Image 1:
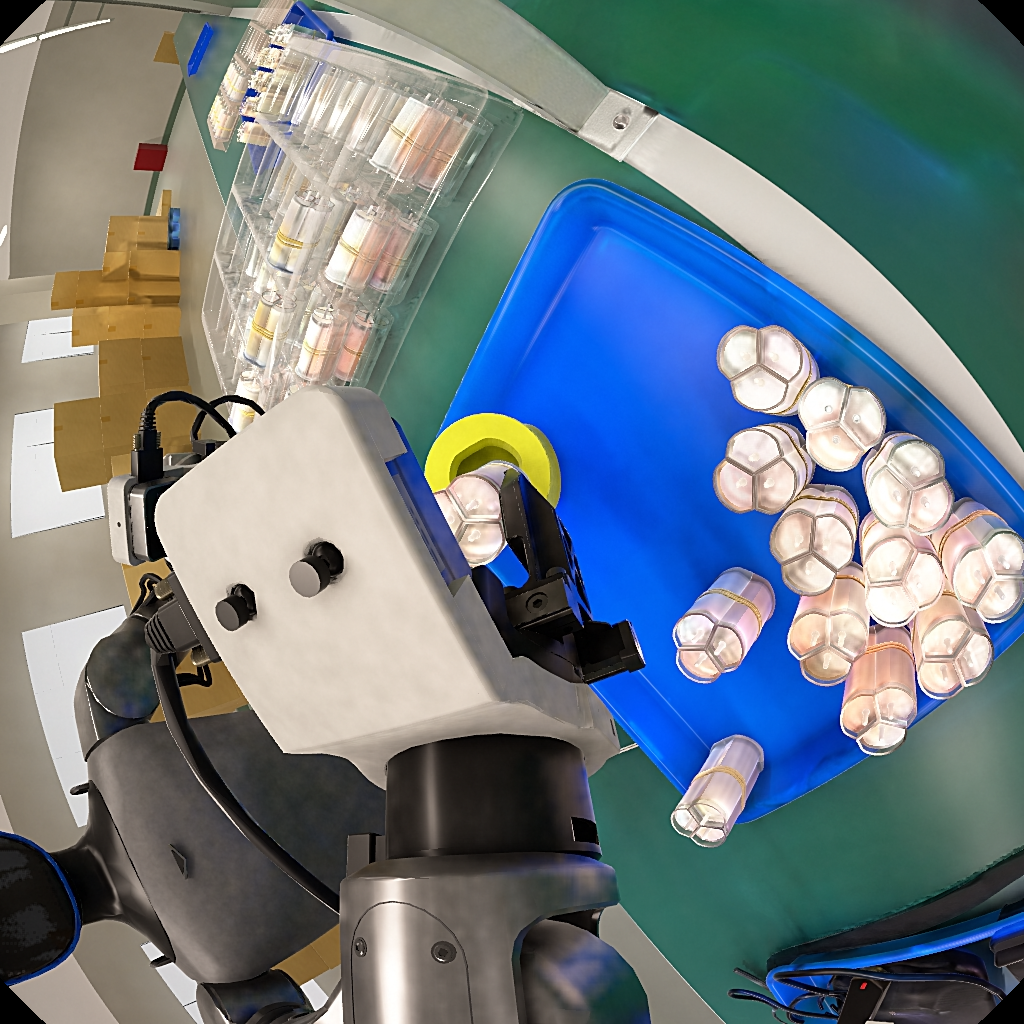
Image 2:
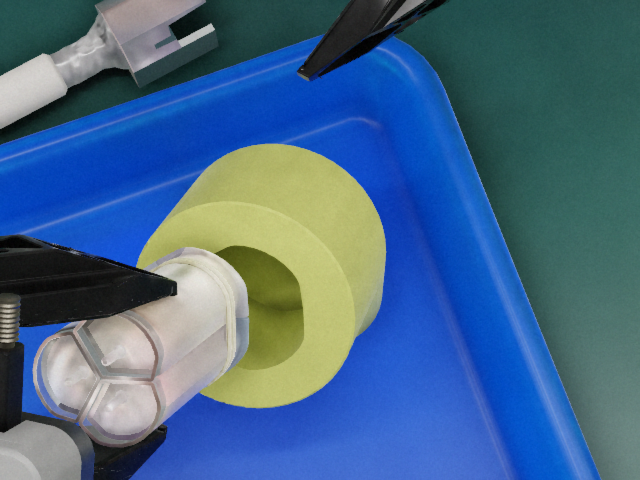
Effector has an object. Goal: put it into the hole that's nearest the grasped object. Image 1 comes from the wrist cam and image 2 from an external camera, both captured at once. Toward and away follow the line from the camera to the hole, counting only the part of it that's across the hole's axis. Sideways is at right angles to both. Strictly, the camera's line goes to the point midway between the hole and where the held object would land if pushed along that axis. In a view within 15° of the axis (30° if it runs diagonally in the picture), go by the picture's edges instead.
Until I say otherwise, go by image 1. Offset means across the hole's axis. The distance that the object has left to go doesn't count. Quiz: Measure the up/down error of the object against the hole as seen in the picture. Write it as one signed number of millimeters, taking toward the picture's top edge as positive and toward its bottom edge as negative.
-11.9 mm

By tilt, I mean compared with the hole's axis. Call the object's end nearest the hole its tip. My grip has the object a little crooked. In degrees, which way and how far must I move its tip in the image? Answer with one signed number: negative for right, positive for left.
10°

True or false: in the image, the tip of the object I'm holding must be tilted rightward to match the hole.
False

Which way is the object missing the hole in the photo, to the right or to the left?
It's missing it to the right.

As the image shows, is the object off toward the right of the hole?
Yes

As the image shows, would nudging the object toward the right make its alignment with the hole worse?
Yes

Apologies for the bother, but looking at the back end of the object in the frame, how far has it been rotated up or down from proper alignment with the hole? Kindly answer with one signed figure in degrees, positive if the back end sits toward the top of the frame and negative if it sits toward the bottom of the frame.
-7°

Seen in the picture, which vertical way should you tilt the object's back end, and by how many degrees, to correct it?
Up, 7°

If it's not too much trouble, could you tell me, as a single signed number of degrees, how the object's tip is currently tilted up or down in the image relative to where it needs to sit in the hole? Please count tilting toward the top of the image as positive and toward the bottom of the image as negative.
+7°
